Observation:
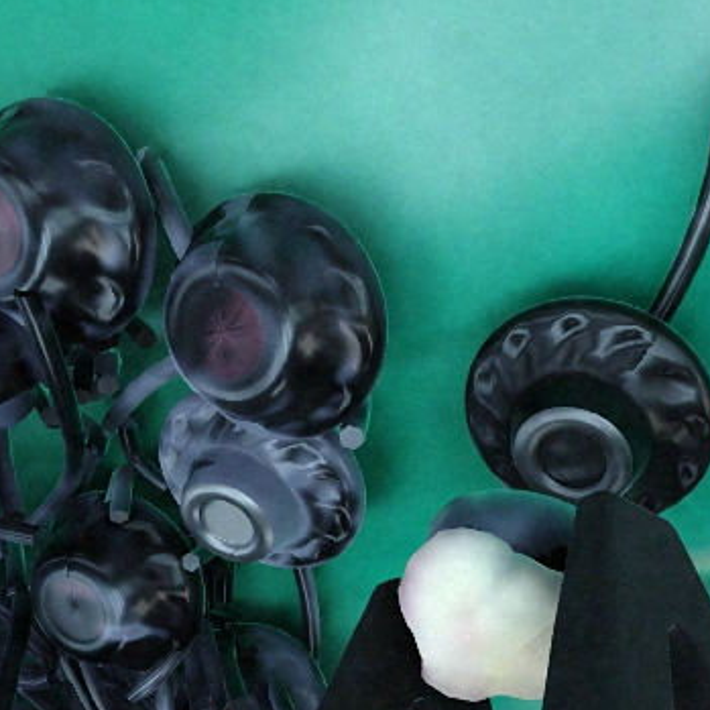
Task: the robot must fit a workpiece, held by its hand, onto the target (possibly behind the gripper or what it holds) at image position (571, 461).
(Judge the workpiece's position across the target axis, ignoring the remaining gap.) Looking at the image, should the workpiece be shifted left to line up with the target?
No
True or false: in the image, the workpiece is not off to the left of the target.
False
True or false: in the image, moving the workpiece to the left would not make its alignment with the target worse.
False
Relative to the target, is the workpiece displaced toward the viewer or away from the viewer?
Toward the viewer
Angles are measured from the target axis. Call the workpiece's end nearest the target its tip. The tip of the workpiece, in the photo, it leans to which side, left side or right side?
left
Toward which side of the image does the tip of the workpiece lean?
Left
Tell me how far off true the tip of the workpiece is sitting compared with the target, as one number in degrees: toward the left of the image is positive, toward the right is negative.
7°
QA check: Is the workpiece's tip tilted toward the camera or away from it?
The tip is tilted 12° toward the camera.
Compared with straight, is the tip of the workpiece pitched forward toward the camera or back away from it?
The tip is pitched forward toward the camera.
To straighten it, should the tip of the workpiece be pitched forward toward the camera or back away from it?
The tip should be pitched back away from the camera.
